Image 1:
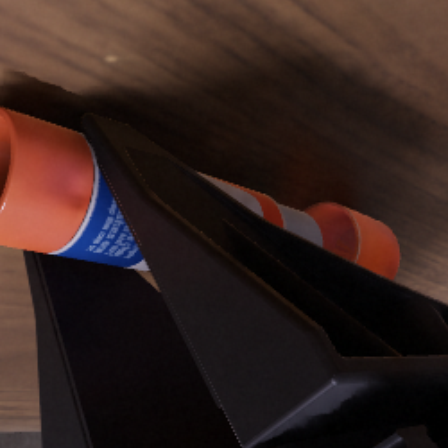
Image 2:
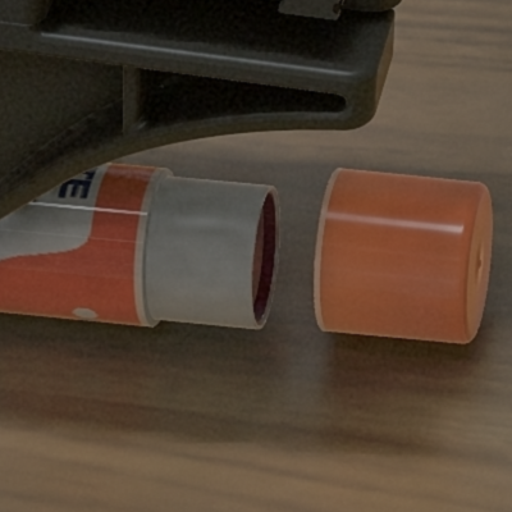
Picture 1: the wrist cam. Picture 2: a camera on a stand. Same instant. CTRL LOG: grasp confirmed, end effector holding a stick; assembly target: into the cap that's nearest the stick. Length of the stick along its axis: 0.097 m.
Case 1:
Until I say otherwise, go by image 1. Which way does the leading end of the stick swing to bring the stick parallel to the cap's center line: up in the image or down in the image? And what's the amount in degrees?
Down, 1.4°
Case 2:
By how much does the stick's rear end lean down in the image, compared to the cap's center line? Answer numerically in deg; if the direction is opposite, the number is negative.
+1.4
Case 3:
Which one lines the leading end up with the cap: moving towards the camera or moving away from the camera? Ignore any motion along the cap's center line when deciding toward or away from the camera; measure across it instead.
Towards
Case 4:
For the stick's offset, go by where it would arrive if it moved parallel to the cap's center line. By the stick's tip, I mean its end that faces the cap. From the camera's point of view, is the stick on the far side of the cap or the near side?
The far side
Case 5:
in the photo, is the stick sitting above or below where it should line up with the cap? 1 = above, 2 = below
2
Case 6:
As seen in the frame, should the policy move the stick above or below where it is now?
Above
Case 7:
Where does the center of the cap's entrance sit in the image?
(320, 245)
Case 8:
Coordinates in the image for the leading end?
(290, 250)
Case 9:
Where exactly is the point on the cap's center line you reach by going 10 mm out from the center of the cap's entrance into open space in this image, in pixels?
(300, 239)
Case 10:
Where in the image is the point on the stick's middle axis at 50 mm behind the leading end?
(161, 218)
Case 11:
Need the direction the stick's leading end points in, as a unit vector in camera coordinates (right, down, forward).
[0.68, 0.18, 0.71]
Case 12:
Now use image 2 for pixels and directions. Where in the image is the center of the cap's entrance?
(330, 249)
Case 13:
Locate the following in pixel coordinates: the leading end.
(266, 257)
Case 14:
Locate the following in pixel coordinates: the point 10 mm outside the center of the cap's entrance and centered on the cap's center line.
(272, 243)
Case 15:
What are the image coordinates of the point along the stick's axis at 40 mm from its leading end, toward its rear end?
(33, 235)
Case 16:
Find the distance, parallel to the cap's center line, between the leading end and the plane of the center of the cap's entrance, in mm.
9.9 mm
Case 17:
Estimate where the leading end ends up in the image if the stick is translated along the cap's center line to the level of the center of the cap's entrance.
(324, 263)
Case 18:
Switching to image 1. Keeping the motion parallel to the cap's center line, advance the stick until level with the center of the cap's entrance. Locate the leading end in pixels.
(310, 256)
